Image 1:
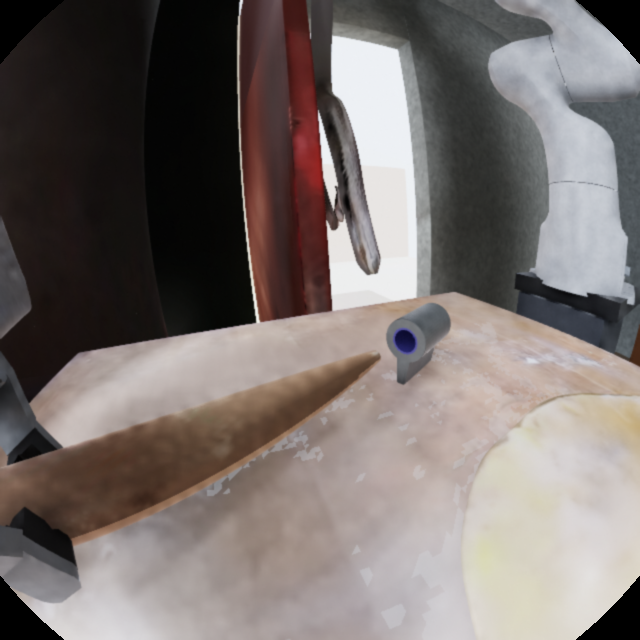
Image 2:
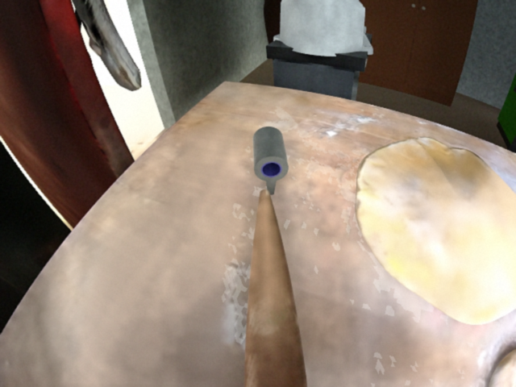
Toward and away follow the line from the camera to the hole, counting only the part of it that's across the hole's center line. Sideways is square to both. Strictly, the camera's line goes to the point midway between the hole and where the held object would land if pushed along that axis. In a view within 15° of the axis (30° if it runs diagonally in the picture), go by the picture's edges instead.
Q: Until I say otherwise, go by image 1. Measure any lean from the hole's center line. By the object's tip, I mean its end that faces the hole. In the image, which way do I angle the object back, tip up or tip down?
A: Tip up

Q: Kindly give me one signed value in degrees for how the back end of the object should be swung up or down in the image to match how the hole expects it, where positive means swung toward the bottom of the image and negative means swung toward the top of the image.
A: +2°

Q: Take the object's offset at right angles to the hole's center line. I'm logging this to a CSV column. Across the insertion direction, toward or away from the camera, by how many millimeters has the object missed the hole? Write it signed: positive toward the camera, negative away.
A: -6
